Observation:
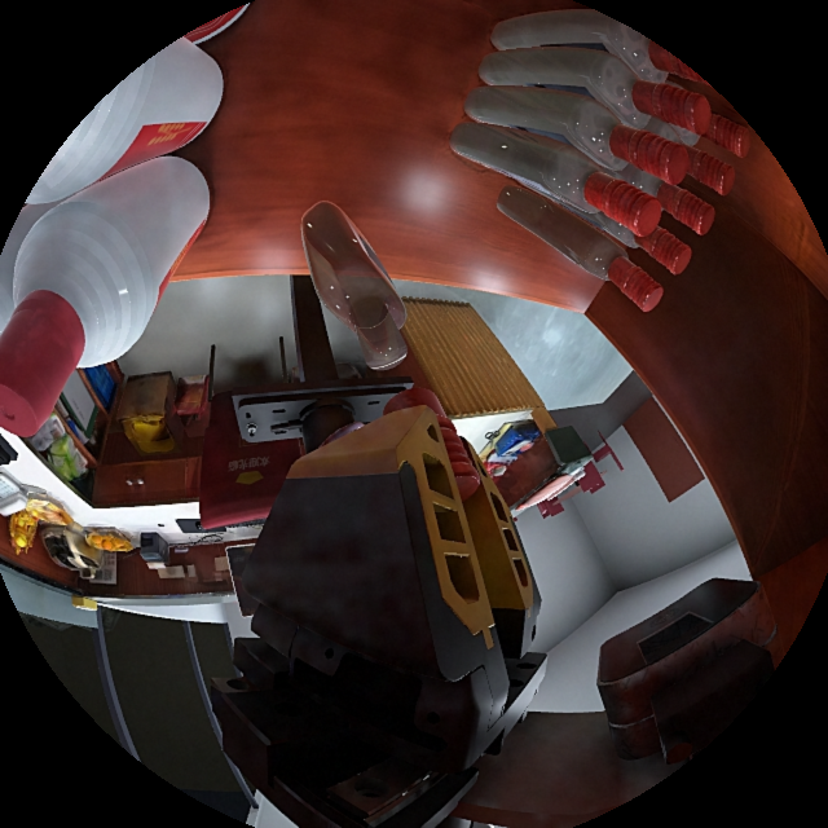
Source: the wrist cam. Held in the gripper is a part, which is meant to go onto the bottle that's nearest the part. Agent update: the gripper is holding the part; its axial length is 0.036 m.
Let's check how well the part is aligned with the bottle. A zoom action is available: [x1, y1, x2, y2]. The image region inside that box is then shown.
[330, 300, 490, 460]
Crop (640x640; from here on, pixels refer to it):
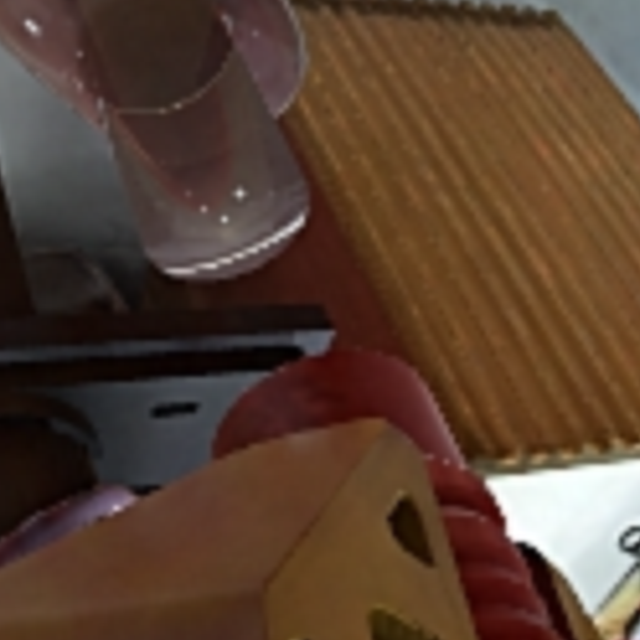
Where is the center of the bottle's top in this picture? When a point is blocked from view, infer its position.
[226, 218]
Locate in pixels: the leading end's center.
[321, 432]
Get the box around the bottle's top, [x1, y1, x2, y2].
[140, 149, 309, 280]
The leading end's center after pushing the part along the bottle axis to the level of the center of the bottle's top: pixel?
[228, 214]
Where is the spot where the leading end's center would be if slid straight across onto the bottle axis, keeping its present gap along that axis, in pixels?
[318, 436]
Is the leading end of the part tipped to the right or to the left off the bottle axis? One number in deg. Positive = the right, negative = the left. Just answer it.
0.5
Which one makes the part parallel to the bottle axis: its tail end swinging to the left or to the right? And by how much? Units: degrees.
right, 0.5°
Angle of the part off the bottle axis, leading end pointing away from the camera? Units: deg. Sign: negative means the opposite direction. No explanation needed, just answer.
8.1
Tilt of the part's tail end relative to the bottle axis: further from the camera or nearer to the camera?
nearer
